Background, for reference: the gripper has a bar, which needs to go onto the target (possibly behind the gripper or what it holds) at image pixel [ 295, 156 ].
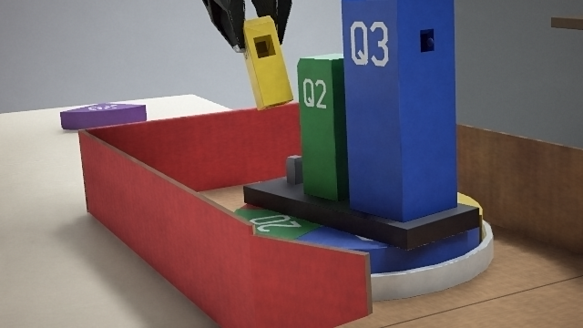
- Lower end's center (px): [275, 105]
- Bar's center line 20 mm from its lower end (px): [264, 61]
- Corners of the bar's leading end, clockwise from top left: [257, 110], [264, 106], [294, 99], [286, 104]
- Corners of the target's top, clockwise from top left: [286, 156], [296, 154], [304, 156], [293, 158]
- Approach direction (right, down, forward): [0.06, 0.98, 0.21]
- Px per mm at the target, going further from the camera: 0.4
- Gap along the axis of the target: 23.8 mm
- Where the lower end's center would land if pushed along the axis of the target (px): [278, 157]
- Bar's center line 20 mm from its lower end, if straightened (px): [273, 60]
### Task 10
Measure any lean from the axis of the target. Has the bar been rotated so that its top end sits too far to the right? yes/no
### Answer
no
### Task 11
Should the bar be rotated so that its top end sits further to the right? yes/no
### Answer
yes
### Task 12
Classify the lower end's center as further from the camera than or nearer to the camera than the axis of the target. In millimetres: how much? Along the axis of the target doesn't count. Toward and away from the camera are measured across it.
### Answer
Unclear from this view: somewhere between 6.0 mm nearer and 4.0 mm further. I'd look again from closer, or from another side.
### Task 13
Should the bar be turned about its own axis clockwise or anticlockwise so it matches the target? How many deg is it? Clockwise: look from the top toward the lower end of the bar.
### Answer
Anticlockwise, 22°
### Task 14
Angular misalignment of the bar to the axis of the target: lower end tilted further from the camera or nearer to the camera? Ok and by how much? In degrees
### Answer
Nearer, 13°
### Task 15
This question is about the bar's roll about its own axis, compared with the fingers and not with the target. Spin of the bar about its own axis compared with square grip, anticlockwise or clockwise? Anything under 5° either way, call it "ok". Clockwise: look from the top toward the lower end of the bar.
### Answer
Clockwise
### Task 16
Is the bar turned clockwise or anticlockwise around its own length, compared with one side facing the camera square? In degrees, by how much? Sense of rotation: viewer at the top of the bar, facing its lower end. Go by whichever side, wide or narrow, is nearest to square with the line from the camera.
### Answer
Anticlockwise, 14°
